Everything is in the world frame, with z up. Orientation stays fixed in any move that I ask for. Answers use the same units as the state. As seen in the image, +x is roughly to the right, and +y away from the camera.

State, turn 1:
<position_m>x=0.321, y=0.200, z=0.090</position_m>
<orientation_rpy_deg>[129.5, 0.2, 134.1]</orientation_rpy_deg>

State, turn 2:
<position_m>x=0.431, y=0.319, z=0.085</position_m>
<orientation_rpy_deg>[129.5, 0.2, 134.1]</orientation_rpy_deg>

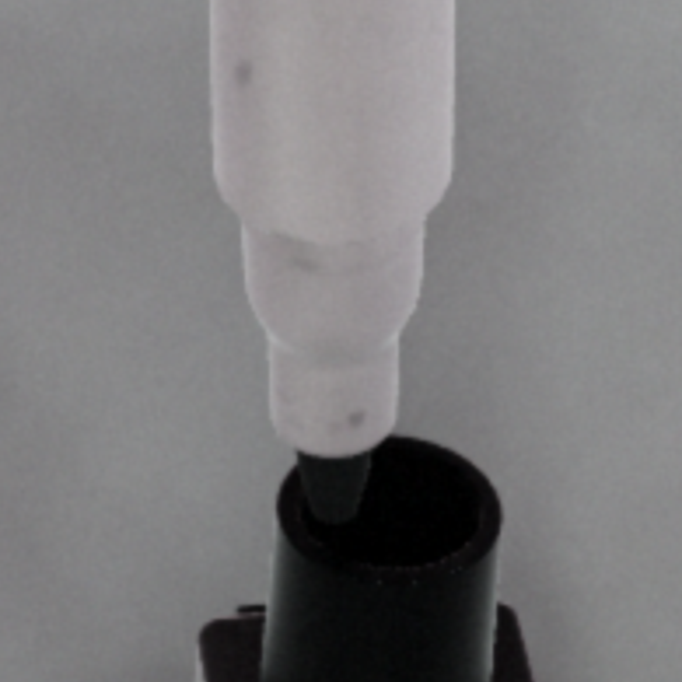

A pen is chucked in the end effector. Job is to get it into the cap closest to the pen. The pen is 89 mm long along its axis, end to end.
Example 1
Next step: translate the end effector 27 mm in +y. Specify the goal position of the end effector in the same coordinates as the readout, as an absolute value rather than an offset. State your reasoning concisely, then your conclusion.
Now at x=0.431, y=0.319, z=0.085
Move by x=0.000, y=0.027, z=0.000
x: 0.431 + 0.000 = 0.431
y: 0.319 + 0.027 = 0.346
z: 0.085 + 0.000 = 0.085
So: x=0.431, y=0.346, z=0.085

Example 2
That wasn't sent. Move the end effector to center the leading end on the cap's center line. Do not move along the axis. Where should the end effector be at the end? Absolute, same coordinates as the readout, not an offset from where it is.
x=0.433, y=0.321, z=0.085

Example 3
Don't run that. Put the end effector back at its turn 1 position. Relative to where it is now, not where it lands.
x=-0.110, y=-0.119, z=0.005
